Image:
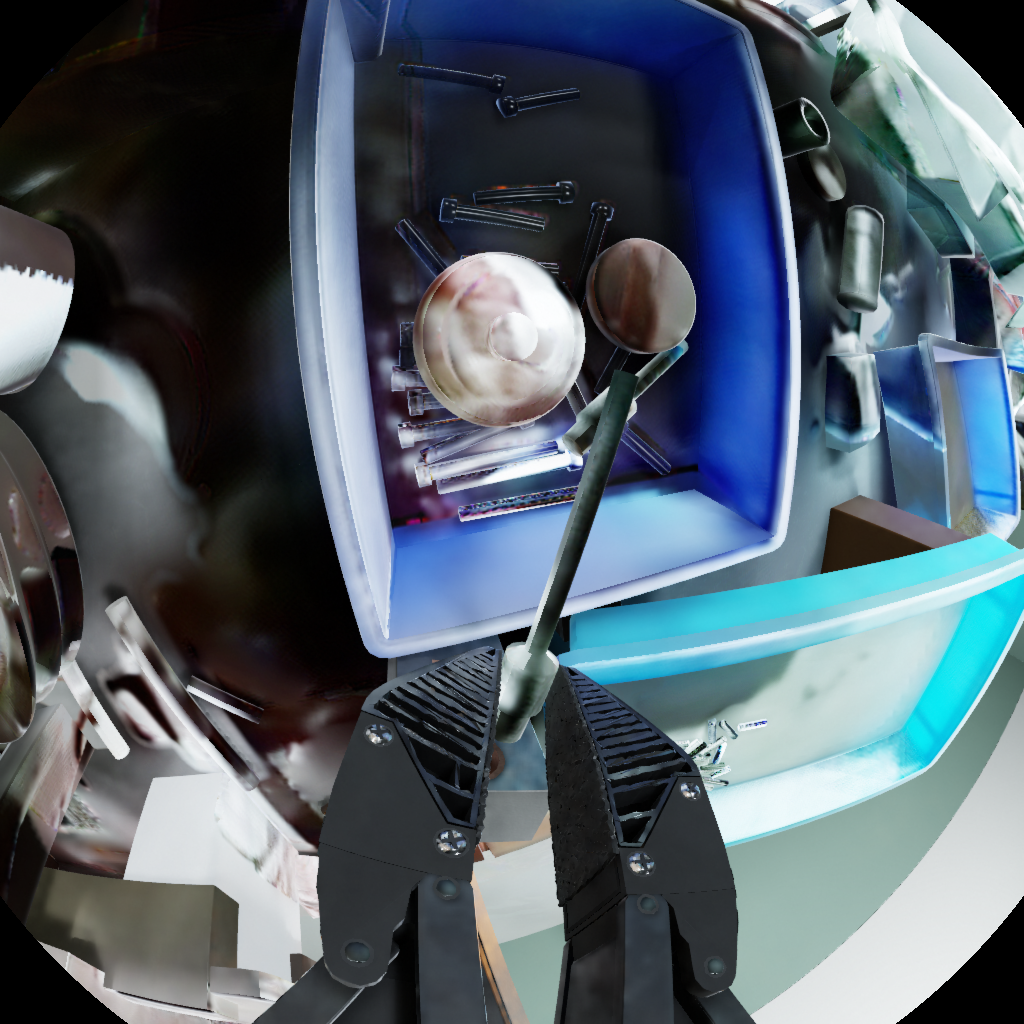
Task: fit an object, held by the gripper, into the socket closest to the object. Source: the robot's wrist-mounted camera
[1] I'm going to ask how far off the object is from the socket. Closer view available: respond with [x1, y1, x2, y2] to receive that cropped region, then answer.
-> [300, 540, 560, 800]
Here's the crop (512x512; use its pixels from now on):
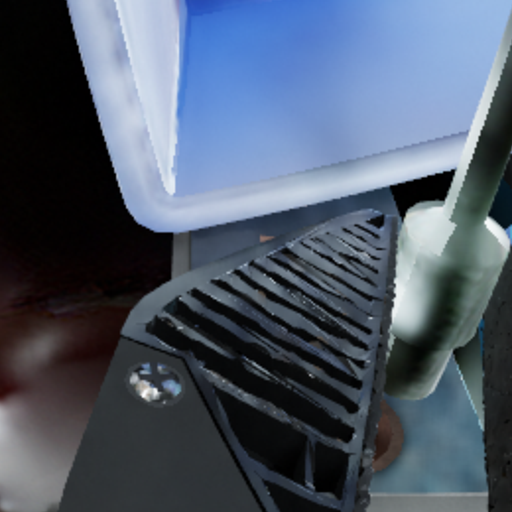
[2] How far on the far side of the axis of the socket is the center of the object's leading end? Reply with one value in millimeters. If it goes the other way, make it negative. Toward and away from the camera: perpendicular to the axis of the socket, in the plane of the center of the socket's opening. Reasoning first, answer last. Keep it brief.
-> Leading end at x=402, y=376, socket at x=333, y=423
Gap along the axis ≈ 8.0 mm
Pushed straight in, it lands at x=390, y=409
Its miss has a component of 31.2 px to the far side
Scale that way ≈ 4.04 px/mm
Offset = 31.2 / 4.04 = 7.7 mm
So: 7.7
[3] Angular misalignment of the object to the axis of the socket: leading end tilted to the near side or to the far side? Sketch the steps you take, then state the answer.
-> If it were straight, the object would be seen about 50° from end-on
It's seen about 48° from end-on
Its back end leans 50 - 48 = 2° to the near side, so its leading end points to the far side
So: far side
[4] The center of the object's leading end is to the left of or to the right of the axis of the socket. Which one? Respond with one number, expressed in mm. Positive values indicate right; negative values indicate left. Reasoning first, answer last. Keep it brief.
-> Leading end at x=402, y=376, socket at x=333, y=423
Gap along the axis ≈ 8.0 mm
Pushed straight in, it lands at x=390, y=409
Its miss has a component of 48.6 px right
Scale that way ≈ 6.16 px/mm
Offset = 48.6 / 6.16 = 7.9 mm
So: 7.9
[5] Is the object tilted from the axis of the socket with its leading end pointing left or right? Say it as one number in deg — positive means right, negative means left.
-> -1
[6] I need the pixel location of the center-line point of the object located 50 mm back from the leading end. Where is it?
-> x=500, y=113
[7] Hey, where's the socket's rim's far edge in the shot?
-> x=347, y=387
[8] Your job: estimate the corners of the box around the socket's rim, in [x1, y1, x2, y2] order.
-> [274, 383, 391, 467]
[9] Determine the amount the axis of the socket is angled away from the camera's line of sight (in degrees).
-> 46 degrees
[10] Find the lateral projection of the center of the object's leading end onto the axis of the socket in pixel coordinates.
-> x=344, y=389
